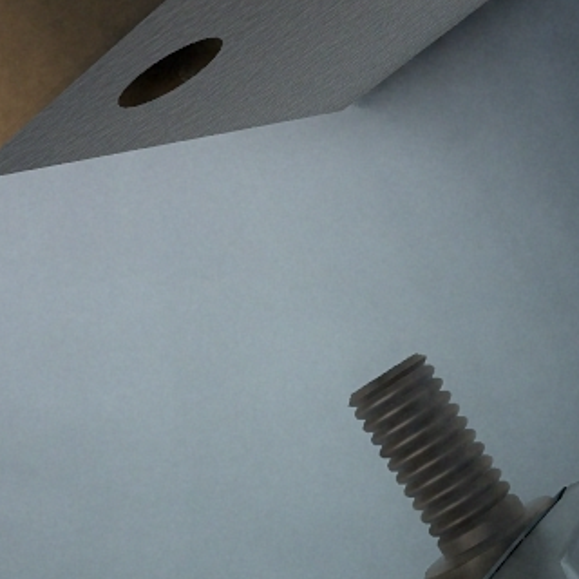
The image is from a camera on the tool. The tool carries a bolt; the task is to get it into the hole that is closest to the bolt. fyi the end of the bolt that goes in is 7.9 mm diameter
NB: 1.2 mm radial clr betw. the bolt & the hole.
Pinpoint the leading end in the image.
[383, 374]
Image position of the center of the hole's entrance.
[170, 73]
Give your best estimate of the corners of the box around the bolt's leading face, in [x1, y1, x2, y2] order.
[343, 348, 422, 399]
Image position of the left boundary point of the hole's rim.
[118, 105]
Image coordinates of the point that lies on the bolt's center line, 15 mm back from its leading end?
[479, 524]
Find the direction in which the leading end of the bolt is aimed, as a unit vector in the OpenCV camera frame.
[-0.54, -0.84, 0.09]
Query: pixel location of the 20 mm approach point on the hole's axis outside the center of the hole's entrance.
[294, 272]
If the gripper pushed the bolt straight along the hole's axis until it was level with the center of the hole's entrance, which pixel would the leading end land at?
[192, 68]
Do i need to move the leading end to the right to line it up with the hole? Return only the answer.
No
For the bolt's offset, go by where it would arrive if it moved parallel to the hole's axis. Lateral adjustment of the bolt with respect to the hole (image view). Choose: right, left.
Left
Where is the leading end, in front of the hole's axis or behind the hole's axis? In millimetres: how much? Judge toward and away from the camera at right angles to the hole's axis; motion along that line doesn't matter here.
Behind, 2.5 mm
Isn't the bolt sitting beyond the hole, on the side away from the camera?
Yes
